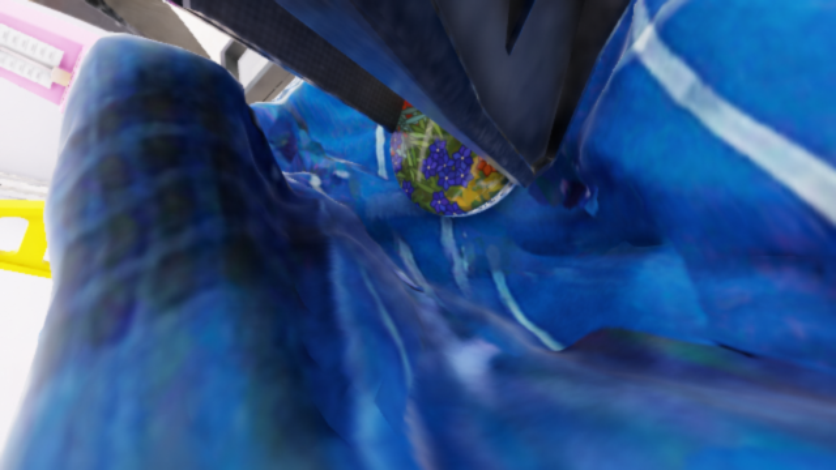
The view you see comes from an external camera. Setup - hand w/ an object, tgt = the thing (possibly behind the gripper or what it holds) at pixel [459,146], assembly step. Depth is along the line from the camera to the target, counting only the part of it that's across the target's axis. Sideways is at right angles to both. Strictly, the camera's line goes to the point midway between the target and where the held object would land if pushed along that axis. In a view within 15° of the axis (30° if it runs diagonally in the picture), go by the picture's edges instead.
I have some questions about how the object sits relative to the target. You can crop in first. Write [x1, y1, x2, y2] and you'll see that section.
[300, 0, 610, 310]
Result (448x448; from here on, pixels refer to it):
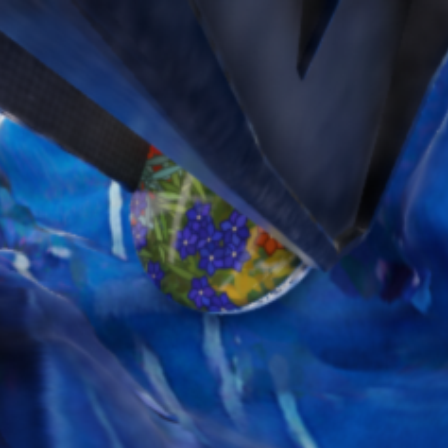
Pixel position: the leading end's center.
(219, 198)
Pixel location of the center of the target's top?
(229, 212)
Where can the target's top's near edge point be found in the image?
(294, 281)
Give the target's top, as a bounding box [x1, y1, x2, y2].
[145, 117, 337, 311]
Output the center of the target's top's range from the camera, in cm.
9.2 cm
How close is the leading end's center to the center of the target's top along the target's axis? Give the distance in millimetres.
6.5 mm
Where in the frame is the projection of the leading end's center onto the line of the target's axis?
(215, 198)
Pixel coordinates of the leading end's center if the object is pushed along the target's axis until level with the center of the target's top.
(232, 212)
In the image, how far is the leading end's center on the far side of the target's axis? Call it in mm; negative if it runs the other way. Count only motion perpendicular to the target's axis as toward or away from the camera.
-0.6
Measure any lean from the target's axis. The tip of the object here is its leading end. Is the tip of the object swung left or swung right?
It's swung right.
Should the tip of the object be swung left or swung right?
It should be swung left.
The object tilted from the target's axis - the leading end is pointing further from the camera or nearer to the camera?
Further
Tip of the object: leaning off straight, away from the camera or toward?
Away
